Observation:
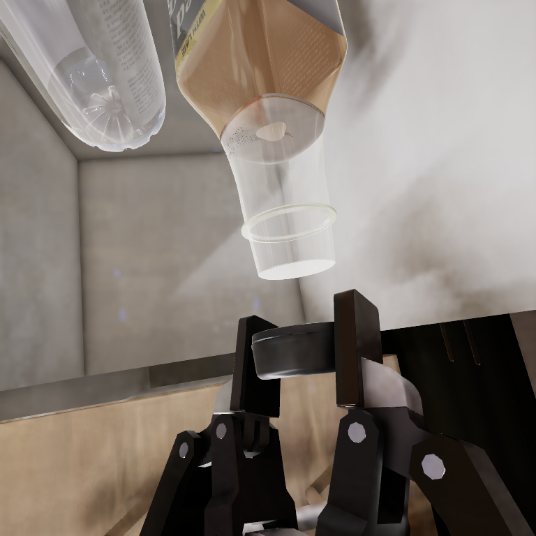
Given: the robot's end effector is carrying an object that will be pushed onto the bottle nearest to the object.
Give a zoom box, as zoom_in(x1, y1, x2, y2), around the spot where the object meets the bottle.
zoom_in(210, 240, 370, 400)
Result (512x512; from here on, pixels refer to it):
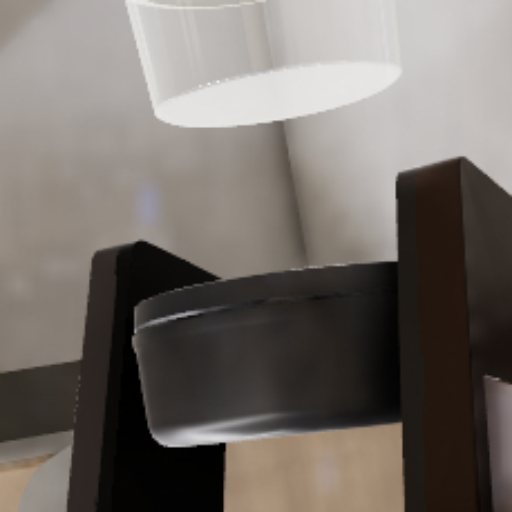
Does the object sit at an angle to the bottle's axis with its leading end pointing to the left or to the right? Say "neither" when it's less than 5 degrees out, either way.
neither
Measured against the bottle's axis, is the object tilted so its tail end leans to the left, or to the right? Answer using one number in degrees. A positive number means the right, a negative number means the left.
-2
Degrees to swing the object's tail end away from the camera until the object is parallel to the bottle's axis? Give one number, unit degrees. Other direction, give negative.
5
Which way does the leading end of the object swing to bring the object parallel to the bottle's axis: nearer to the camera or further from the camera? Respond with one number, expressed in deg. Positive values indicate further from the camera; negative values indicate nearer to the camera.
-5
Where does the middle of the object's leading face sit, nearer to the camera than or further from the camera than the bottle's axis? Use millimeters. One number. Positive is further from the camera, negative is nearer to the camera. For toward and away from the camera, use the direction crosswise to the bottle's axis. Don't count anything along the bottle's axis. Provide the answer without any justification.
1.6
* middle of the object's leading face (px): [297, 290]
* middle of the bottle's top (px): [278, 99]
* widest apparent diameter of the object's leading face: 333 px
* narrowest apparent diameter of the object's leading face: 39 px
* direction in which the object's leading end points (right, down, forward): [-0.10, -0.95, 0.30]
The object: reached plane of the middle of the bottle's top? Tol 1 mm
no
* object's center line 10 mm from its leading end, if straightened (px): [311, 375]
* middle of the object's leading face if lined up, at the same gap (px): [311, 287]
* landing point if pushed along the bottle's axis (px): [265, 104]
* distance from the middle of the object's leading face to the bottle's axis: 2.4 mm
